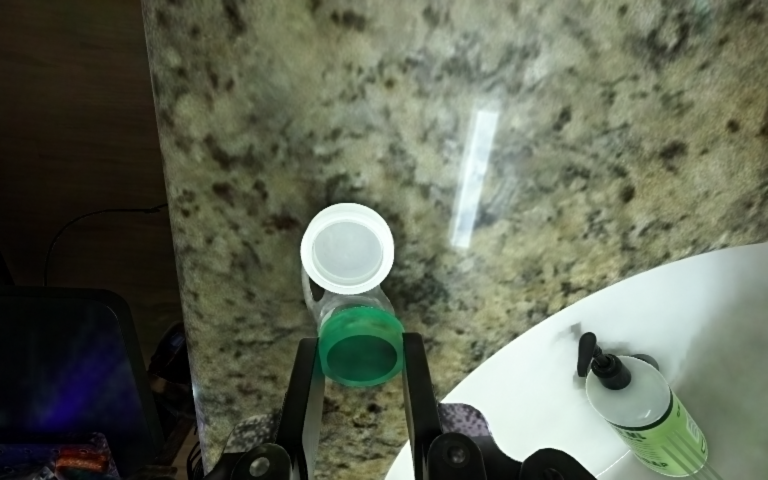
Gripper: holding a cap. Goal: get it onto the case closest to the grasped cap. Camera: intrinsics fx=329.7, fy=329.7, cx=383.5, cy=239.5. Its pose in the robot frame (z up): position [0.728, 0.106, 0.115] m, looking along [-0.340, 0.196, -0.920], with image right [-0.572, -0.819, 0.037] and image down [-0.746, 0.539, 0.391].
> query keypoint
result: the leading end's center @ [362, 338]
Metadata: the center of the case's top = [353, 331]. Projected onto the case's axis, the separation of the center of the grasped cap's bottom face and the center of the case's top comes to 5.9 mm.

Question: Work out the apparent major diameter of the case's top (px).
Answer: 72 px

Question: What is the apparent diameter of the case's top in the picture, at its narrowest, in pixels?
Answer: 58 px

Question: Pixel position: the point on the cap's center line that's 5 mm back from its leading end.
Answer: [362, 349]

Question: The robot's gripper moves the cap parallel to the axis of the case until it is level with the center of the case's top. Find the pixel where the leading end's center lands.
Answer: [362, 327]

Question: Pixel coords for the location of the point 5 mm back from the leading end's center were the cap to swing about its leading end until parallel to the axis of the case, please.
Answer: [361, 348]

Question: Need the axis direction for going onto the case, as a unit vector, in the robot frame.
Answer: [0.00, 0.00, -1.00]

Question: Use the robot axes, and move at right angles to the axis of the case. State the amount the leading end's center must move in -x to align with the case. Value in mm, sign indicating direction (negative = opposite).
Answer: -0.9

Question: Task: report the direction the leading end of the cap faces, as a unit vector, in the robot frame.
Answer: [0.14, -0.07, -0.99]

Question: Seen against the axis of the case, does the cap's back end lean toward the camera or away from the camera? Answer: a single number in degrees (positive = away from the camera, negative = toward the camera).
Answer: +9

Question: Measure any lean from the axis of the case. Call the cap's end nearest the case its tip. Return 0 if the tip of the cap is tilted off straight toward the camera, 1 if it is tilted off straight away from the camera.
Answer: 0

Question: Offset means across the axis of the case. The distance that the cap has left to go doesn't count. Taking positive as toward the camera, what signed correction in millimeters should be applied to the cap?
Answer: -1.7 mm

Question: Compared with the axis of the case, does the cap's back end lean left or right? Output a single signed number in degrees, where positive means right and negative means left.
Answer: +2

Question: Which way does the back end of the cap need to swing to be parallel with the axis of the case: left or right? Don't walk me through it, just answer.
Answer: Left

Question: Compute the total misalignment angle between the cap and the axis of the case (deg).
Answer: 9°
